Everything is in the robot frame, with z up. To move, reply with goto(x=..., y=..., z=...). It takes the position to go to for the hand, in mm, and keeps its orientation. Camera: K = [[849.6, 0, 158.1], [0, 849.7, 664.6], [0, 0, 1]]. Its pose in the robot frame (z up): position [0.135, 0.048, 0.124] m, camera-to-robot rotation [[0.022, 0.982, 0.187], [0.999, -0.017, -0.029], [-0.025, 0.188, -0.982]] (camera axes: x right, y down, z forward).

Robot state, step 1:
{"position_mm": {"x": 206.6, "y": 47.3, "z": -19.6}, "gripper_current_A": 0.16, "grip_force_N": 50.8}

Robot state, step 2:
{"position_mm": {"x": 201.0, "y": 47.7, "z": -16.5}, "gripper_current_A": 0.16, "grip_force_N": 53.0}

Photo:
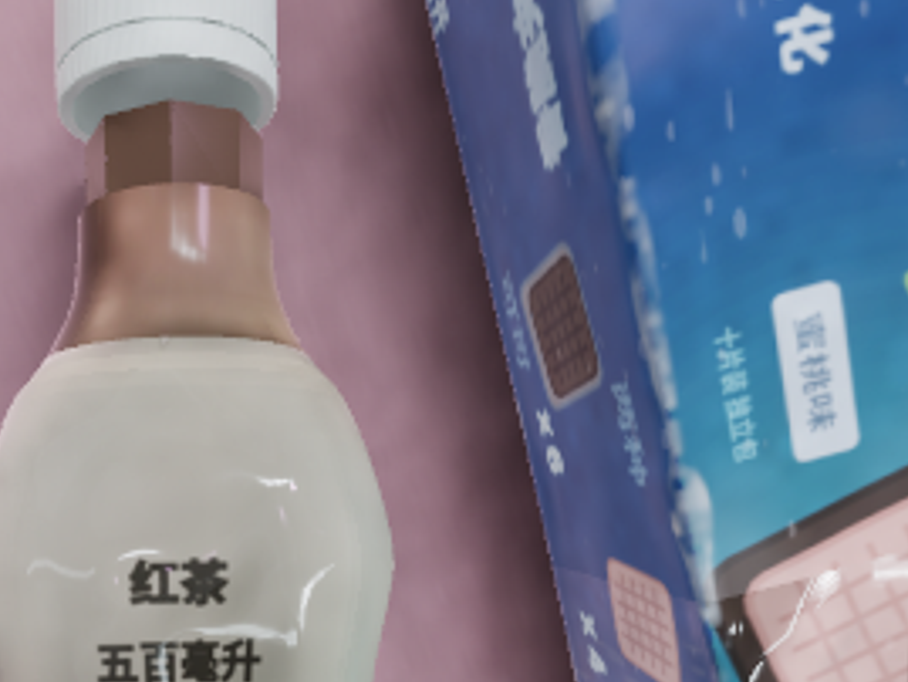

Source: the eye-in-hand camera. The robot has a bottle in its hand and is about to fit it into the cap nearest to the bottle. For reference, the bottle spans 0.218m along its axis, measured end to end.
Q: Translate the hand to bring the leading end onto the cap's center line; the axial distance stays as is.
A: goto(x=201.0, y=46.8, z=-14.3)
